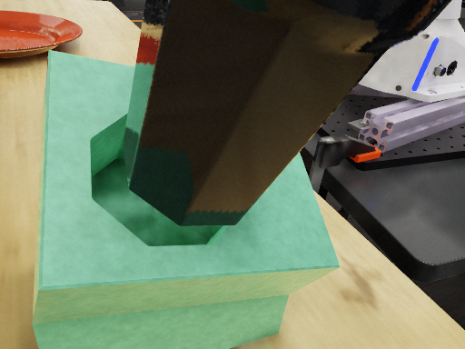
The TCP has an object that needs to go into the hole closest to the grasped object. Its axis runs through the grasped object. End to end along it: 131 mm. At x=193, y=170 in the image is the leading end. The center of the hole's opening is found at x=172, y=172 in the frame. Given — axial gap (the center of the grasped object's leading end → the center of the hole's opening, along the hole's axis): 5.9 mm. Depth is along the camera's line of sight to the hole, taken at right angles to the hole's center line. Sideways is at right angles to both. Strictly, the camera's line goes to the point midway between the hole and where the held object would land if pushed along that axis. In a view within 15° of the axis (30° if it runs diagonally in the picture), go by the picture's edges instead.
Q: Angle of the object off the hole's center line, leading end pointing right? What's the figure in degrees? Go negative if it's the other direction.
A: 5.7

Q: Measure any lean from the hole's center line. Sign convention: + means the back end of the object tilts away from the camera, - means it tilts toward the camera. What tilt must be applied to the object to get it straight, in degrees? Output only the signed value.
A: -6.2

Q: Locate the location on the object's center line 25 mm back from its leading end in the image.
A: x=216, y=122

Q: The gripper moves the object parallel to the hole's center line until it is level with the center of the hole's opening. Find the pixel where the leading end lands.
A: x=187, y=178
